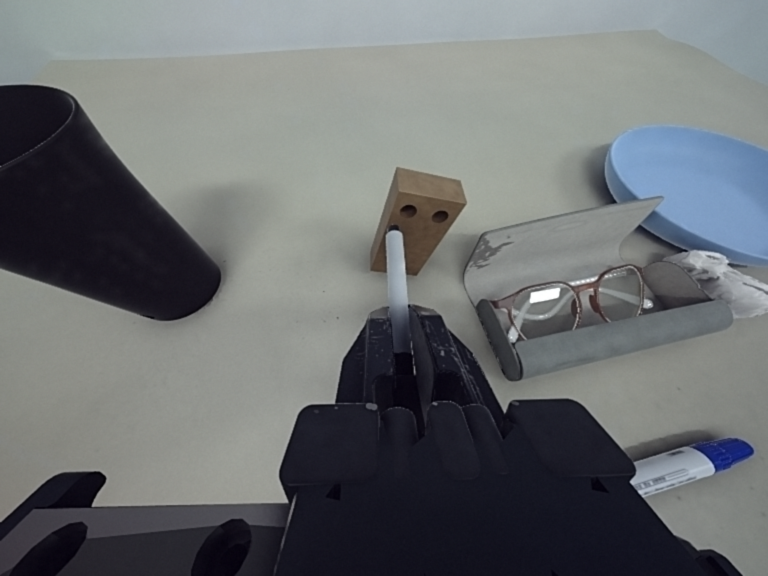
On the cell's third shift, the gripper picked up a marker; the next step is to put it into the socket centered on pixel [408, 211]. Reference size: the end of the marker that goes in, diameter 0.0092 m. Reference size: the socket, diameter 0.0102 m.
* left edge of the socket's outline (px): [399, 212]
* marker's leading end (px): [393, 228]
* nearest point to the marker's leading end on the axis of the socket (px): [409, 223]
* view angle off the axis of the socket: 44°
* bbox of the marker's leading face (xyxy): [387, 223, 400, 232]
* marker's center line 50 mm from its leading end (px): [398, 307]
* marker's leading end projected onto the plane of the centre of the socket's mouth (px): [392, 216]
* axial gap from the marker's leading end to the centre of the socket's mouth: 10 mm
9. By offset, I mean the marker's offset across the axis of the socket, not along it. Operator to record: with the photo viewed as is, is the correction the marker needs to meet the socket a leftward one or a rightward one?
Rightward
